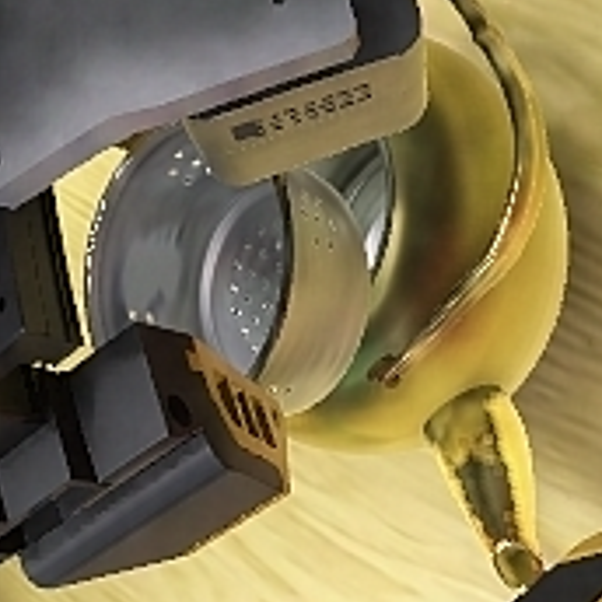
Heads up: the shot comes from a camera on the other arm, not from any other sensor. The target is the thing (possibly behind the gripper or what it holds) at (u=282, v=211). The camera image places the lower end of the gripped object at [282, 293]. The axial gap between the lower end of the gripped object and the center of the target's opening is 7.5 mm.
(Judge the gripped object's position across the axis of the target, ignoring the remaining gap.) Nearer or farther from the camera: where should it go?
farther
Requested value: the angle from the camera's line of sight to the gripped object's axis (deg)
39 degrees
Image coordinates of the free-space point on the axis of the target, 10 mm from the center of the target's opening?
[261, 204]
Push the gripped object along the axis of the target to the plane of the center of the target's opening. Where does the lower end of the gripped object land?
[298, 297]
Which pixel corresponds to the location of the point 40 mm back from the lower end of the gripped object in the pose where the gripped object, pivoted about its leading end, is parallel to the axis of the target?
[186, 268]
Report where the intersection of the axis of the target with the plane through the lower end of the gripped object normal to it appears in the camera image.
[267, 206]
